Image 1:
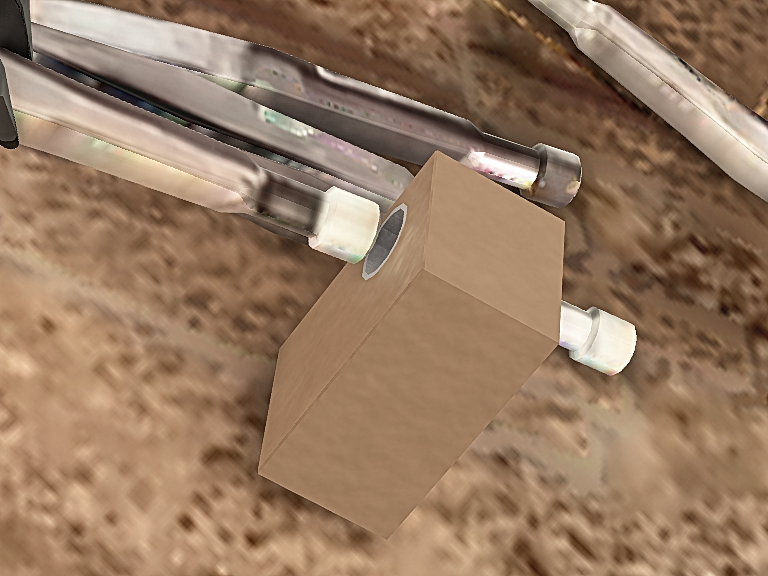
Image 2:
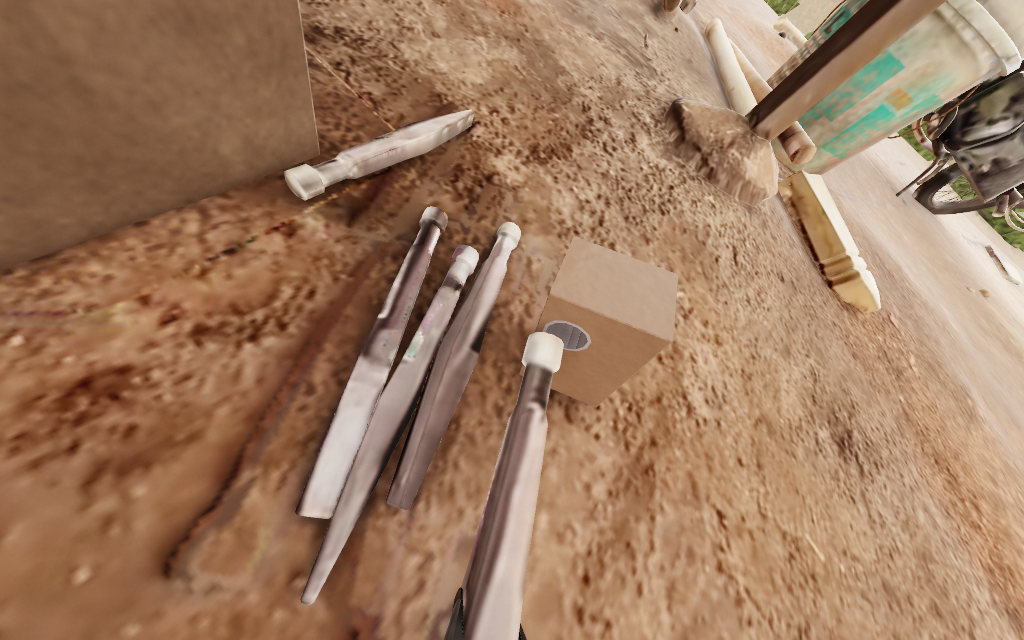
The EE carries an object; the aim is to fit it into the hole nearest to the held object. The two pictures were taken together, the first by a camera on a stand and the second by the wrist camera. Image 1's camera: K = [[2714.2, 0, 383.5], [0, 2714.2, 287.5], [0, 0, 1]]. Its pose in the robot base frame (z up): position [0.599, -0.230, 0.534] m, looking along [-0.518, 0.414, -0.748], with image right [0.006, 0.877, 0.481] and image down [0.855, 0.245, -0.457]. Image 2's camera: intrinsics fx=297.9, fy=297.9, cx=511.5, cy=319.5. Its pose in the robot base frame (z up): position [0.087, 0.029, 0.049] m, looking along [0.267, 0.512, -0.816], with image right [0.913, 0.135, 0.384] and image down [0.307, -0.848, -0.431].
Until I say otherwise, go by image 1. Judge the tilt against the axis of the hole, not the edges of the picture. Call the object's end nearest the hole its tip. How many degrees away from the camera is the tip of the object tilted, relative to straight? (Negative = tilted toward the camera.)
4.6°
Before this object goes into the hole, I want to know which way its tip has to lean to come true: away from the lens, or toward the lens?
Toward the lens
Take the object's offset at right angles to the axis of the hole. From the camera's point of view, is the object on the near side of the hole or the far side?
The far side.
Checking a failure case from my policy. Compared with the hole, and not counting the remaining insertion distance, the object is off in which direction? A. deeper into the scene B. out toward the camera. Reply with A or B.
A
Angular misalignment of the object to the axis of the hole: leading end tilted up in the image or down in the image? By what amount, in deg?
7.1 deg up
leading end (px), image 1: (369, 235)
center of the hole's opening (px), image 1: (384, 241)
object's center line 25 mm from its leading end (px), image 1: (296, 207)
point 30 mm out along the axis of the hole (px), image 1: (300, 195)
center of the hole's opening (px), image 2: (566, 336)
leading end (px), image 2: (546, 339)
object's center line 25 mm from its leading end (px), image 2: (537, 380)
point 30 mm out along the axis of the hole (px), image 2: (550, 384)
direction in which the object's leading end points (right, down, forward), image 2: [0.25, -0.82, 0.52]
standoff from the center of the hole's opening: 2.1 mm
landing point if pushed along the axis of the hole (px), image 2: (547, 336)
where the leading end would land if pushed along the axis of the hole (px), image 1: (375, 238)
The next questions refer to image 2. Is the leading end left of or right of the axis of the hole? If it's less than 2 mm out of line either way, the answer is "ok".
left
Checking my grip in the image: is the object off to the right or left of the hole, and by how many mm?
Left, 9.9 mm
